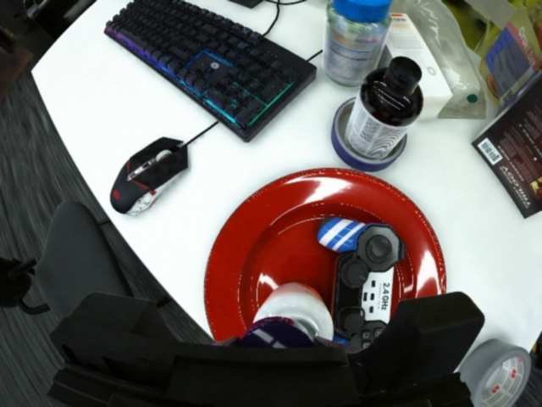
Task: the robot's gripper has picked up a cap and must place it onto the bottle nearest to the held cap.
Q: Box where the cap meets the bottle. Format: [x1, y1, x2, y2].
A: [220, 247, 380, 407]
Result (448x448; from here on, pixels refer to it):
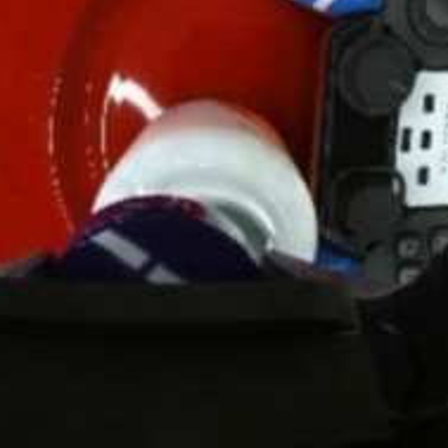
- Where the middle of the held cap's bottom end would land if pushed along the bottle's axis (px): (161, 273)
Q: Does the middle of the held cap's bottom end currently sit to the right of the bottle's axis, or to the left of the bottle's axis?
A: Left
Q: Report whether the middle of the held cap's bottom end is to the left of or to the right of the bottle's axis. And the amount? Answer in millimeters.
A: 9.0 mm left
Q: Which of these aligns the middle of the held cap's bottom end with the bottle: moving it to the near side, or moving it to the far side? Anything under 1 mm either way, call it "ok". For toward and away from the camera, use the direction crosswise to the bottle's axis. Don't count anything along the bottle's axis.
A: Near side
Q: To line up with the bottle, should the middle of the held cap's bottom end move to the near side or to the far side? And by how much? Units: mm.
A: 2.1 mm to the near side
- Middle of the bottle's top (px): (200, 271)
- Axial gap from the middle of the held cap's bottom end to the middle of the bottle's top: 12.6 mm
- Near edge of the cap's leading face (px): (173, 195)
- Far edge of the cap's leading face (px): (140, 378)
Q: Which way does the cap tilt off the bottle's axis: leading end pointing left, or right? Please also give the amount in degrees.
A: 5 deg left
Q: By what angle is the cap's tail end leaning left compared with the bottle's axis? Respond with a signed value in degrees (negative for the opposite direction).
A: -5
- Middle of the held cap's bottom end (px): (156, 291)
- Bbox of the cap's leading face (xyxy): [52, 194, 261, 379]
